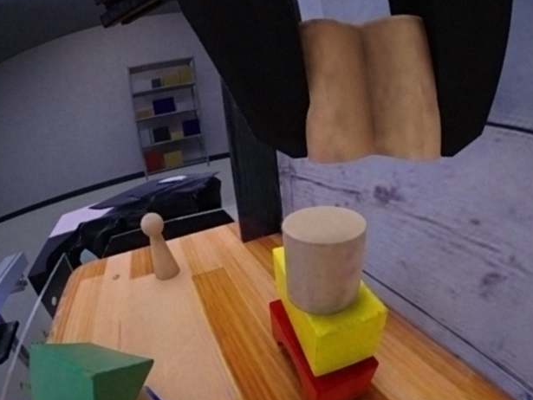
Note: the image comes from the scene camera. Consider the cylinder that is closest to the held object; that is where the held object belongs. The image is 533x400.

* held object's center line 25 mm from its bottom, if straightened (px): [359, 34]
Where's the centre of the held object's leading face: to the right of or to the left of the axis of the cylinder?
right
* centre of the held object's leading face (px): [369, 147]
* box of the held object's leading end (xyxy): [305, 137, 447, 166]
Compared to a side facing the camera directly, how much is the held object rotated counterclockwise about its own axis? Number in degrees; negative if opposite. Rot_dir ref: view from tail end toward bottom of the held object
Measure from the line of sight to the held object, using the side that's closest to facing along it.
8
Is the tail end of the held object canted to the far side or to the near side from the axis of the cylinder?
near side
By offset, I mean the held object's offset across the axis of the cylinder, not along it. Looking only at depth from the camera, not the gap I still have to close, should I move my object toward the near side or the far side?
Toward the far side.
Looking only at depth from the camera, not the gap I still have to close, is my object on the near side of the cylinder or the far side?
It's on the near side.
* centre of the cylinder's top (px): [324, 221]
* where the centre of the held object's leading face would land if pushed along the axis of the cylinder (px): [364, 254]
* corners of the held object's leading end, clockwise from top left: [315, 141], [407, 137], [447, 161], [305, 166]
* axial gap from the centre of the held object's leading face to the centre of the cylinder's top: 26.8 mm
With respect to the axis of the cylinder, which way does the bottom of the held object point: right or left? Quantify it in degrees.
right, 2°
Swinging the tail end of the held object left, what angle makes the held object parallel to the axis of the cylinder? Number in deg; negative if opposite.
-2
